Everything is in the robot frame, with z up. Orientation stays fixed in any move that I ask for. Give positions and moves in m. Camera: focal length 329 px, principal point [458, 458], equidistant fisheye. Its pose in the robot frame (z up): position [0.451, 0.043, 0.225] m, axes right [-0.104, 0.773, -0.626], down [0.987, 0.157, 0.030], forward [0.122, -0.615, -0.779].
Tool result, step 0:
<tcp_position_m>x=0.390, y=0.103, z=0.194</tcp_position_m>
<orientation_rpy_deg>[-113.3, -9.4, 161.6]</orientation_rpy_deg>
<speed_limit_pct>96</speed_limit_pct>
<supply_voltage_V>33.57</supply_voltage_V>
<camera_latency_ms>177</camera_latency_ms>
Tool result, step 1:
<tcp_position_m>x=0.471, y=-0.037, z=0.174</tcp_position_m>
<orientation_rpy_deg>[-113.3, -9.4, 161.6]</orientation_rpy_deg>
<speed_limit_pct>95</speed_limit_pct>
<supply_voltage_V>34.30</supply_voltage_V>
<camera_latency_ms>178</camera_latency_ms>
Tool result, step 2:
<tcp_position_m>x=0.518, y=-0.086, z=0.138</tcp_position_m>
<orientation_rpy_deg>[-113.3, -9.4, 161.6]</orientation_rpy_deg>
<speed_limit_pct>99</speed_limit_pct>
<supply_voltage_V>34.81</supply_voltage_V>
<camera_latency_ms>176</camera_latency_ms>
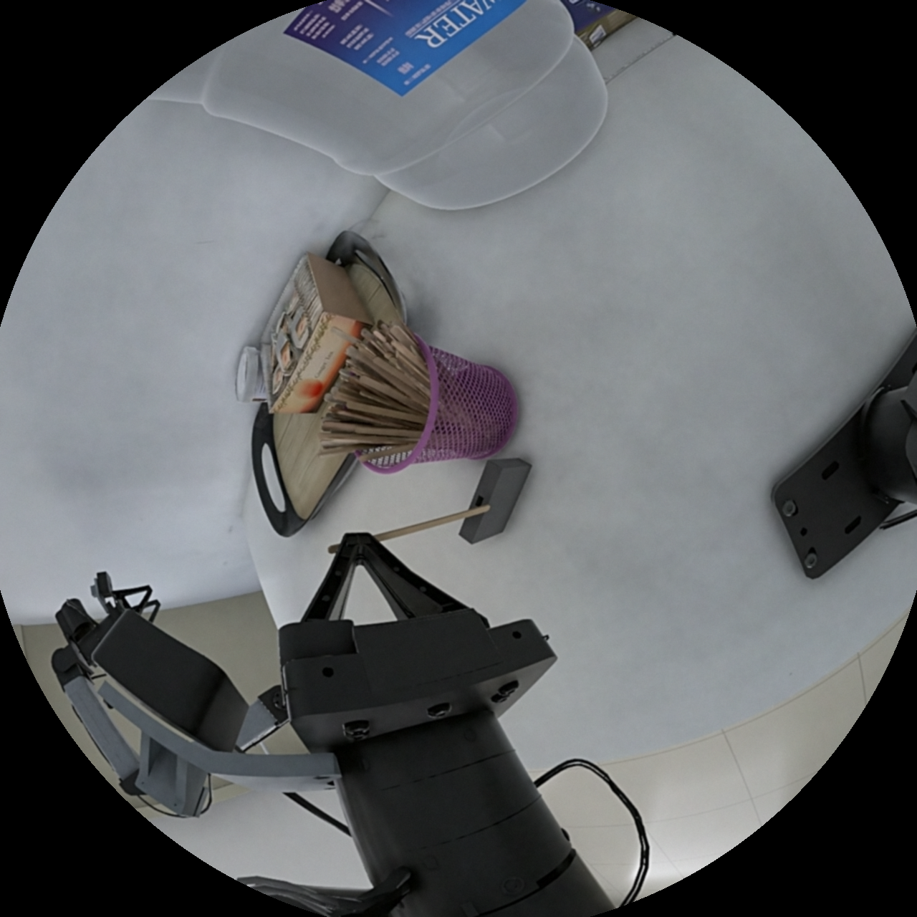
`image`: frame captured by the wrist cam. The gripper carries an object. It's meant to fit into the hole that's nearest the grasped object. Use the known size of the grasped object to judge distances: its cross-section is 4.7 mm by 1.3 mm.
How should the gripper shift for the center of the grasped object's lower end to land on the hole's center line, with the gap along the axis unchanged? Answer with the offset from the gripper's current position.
x=-0.001, y=-0.009, z=0.000
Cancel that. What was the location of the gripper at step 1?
x=0.471, y=-0.037, z=0.174
